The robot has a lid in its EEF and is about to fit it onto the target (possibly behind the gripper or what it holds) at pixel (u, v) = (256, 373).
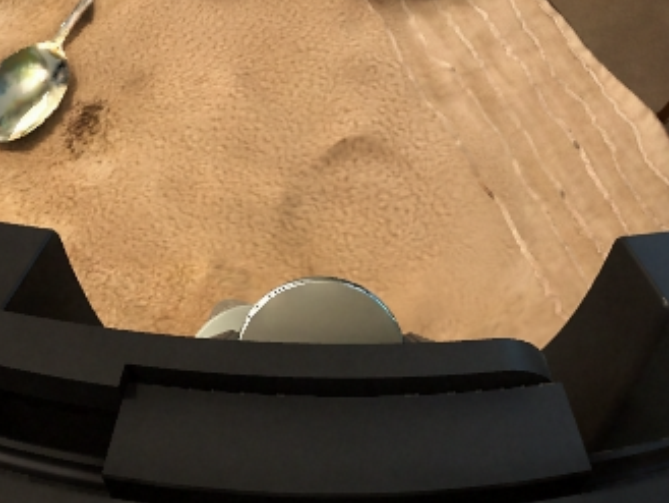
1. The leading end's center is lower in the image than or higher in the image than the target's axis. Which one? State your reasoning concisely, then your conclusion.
Leading end at (320, 357), target at (256, 373)
Gap along the axis ≈ 4.2 mm
Pushed straight on, it lands at (320, 358)
Its miss has a component of 16.1 px toward the top of the picture
Scale that way ≈ 3.62 px/mm
Offset = 16.1 / 3.62 = 4.4 mm
Answer: Higher
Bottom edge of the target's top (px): (254, 443)
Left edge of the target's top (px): (183, 368)
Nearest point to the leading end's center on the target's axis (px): (254, 372)
